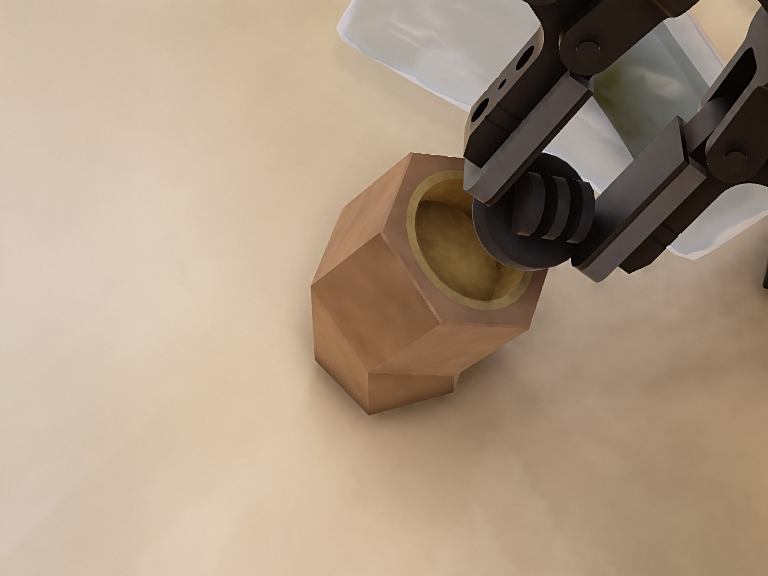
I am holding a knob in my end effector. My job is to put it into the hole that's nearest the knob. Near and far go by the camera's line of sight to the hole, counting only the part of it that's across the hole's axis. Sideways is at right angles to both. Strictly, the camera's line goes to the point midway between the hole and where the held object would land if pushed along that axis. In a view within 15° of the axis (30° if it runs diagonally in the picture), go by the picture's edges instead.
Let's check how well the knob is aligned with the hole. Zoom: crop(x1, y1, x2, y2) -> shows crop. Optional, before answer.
crop(340, 70, 680, 410)
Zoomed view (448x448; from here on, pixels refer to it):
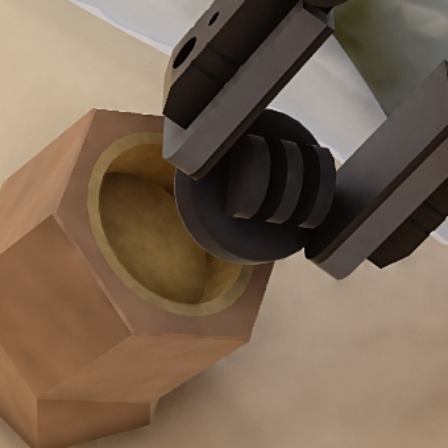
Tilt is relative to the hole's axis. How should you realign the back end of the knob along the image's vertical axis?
Tilt it up
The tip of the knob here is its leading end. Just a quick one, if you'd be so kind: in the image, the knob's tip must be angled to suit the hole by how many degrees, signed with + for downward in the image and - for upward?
+9°
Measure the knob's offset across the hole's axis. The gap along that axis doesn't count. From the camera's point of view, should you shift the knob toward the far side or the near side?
The near side
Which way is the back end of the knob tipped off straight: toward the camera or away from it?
The back end is tipped toward the camera.
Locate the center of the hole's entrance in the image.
x=173, y=223
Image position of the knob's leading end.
x=242, y=189
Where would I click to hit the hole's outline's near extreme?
x=118, y=261
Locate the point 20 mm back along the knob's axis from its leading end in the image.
x=293, y=177
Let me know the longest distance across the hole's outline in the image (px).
174 px
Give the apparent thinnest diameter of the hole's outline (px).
129 px
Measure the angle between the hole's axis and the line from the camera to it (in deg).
42°
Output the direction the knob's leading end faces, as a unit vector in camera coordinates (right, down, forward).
[-0.36, 0.07, 0.93]
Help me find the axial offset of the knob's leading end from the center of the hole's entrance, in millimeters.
9.0 mm
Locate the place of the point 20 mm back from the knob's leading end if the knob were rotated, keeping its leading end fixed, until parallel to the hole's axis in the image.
x=309, y=141
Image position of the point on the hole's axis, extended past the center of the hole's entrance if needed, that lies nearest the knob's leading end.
x=201, y=202
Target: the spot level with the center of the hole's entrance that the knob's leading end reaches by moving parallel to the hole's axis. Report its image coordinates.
x=214, y=209
